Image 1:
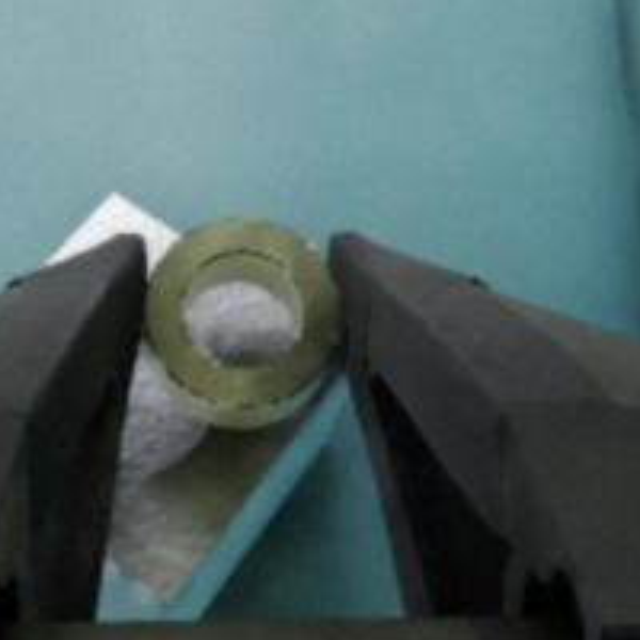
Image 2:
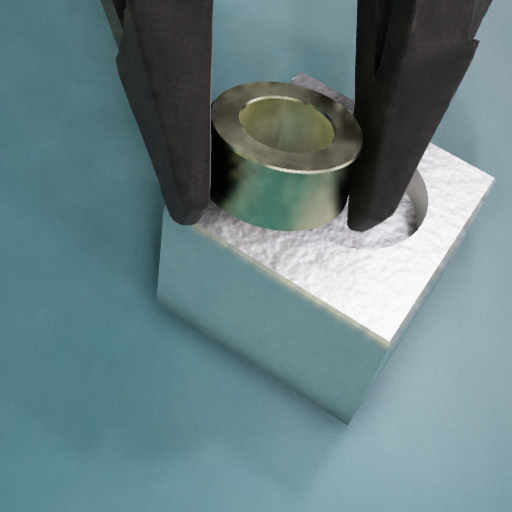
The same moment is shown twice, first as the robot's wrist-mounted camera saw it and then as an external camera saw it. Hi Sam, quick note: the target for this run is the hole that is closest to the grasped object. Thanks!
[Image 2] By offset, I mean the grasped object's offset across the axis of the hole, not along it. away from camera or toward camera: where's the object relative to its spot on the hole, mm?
toward camera, 9.3 mm
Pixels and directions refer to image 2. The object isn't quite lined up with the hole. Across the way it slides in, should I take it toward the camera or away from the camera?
away
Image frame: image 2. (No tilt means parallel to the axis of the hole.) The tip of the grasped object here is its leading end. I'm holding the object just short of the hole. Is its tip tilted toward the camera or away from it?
Toward the camera.
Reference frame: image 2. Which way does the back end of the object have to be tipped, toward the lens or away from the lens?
Toward the lens
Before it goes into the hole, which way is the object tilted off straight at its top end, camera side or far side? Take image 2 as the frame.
Far side
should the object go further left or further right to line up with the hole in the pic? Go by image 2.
further right
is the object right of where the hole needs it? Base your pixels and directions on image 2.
no
